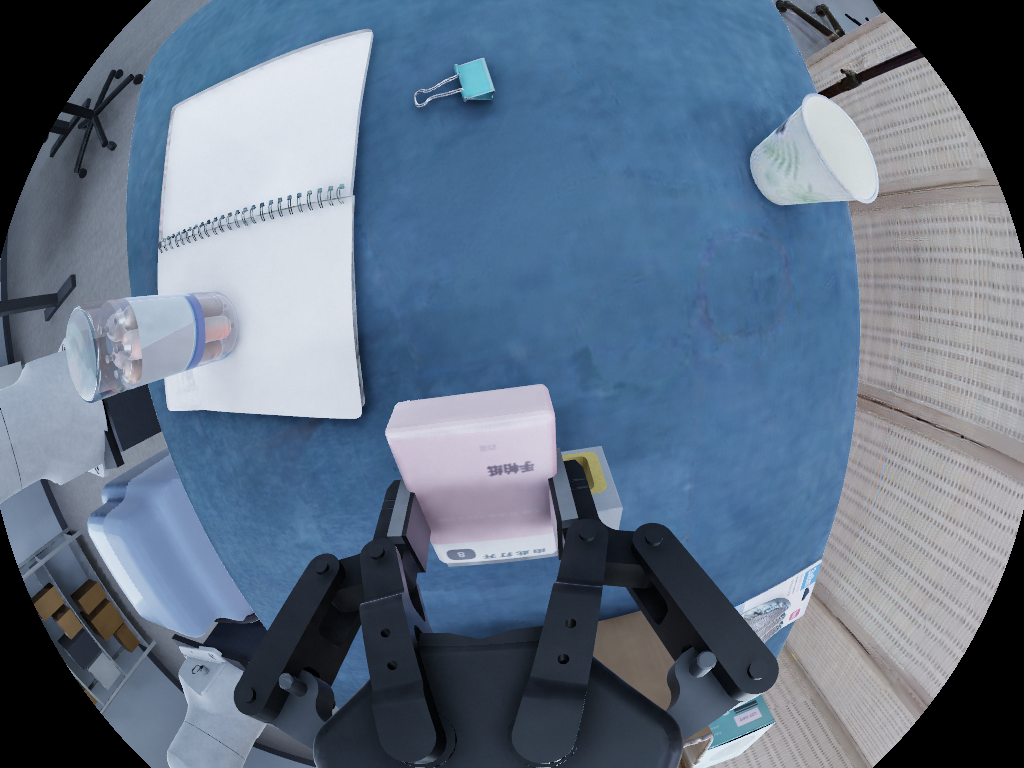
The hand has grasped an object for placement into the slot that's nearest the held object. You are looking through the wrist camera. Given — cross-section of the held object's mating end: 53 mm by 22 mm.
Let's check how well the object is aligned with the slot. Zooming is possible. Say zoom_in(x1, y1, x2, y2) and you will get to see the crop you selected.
zoom_in(330, 320, 720, 710)
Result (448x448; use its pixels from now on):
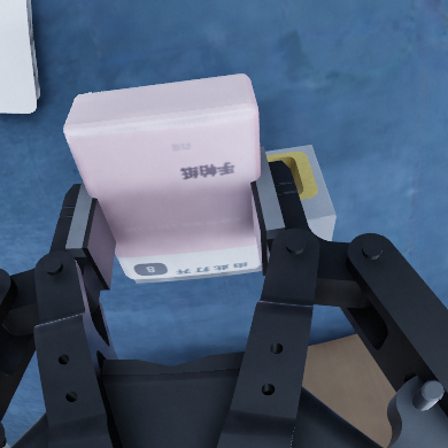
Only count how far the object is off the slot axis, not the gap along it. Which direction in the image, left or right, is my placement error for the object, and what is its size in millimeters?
Left, 23.9 mm
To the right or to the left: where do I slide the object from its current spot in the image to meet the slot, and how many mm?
To the right, 23.9 mm
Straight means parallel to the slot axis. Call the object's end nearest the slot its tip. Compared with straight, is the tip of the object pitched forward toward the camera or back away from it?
The tip is pitched forward toward the camera.
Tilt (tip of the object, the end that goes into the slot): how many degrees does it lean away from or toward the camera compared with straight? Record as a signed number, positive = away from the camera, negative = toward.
-5°
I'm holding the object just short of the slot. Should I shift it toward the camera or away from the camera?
I should shift it away from the camera.
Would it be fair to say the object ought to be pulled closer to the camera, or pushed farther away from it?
pushed
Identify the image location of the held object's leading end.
(193, 255)
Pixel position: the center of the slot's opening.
(239, 182)
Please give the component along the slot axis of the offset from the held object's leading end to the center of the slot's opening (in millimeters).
1.2 mm
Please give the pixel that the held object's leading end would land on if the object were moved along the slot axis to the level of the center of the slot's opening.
(194, 257)
